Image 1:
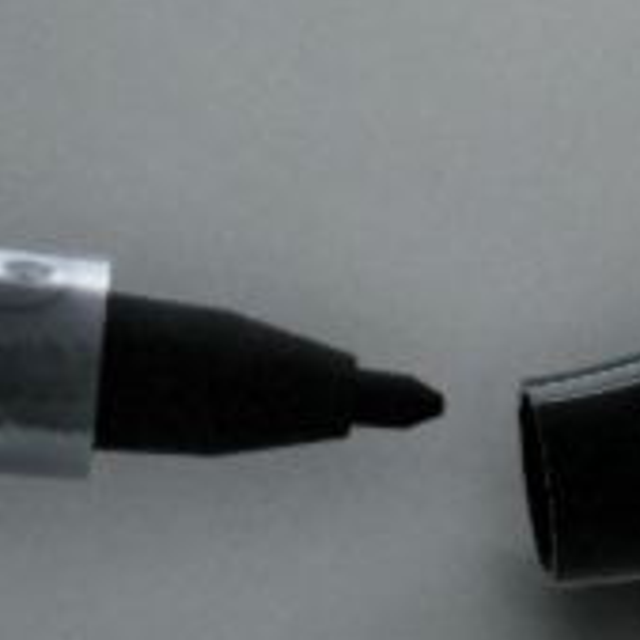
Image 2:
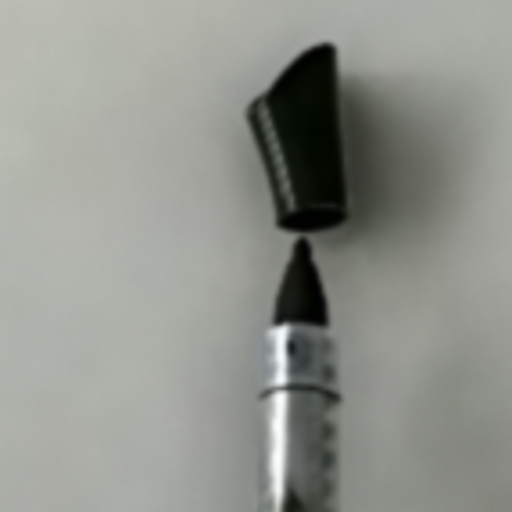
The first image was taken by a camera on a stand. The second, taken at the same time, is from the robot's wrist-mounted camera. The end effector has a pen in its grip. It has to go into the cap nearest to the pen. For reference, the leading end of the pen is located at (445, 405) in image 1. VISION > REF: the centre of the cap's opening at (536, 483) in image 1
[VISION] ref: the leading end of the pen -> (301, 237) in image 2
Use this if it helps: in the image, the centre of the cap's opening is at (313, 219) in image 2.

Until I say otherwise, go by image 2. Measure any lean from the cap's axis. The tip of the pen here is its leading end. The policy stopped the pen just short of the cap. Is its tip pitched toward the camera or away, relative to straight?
Its tip is pitched away from the camera.
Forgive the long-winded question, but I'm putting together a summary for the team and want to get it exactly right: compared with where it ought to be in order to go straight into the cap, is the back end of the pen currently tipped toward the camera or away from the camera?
Toward
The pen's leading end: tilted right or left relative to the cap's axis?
Right
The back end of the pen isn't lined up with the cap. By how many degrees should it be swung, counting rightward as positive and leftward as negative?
+6°
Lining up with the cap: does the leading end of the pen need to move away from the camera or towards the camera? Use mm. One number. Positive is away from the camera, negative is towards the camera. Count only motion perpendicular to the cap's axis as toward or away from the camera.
+7.1
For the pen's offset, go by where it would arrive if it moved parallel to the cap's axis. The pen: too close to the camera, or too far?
Too close
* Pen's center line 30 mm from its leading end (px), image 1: (4, 360)
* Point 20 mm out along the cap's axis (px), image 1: (265, 519)
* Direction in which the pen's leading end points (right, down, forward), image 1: [0.96, 0.09, 0.27]
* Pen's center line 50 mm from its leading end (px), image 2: (298, 472)
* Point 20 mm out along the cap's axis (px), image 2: (324, 311)
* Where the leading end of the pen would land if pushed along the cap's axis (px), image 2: (298, 208)
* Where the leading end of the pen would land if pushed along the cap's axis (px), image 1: (531, 395)
